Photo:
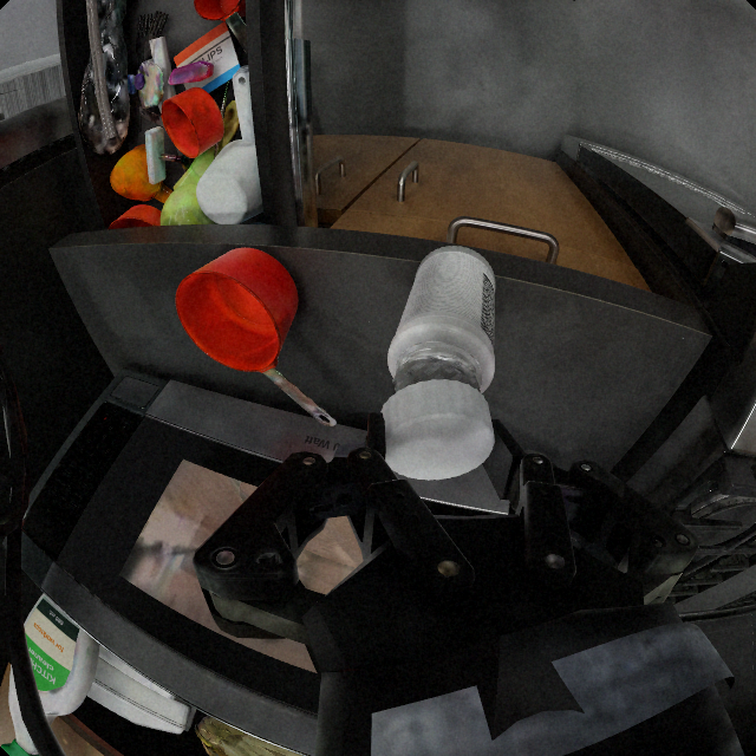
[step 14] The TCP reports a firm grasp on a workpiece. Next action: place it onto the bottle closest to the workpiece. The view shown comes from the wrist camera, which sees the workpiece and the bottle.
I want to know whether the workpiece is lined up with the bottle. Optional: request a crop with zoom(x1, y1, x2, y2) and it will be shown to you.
zoom(360, 340, 510, 490)
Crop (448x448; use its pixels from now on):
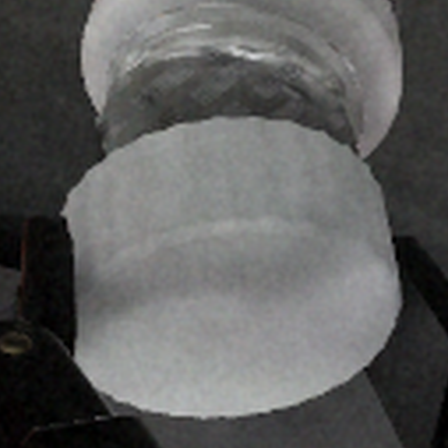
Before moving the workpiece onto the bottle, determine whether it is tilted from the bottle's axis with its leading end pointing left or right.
Left
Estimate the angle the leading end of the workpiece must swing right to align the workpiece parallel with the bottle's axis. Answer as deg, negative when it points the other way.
14
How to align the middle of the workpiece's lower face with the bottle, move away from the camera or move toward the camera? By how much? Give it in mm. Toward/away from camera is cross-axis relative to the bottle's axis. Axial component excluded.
10.9 mm toward
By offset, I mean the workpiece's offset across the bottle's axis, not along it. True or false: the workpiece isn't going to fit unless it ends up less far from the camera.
True
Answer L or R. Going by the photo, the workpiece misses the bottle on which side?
R
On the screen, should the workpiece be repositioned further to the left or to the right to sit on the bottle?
It should be repositioned further to the left.
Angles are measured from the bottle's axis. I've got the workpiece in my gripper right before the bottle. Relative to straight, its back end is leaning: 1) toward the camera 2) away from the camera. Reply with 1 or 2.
1
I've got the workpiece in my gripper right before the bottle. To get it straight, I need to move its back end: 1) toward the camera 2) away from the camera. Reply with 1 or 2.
2
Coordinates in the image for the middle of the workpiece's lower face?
(221, 233)
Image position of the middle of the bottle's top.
(225, 147)
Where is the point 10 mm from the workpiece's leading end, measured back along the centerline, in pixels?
(227, 284)
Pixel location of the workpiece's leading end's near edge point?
(243, 114)
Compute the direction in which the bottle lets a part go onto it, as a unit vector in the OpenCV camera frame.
[0.25, -0.70, 0.67]
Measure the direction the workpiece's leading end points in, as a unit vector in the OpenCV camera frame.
[0.01, -0.70, 0.72]
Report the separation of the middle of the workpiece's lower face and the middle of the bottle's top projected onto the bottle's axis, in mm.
7.9
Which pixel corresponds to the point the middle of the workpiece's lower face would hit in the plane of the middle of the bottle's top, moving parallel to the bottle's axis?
(229, 195)
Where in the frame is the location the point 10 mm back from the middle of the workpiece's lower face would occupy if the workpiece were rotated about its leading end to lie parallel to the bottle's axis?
(211, 284)
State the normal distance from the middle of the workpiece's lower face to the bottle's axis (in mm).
11.1
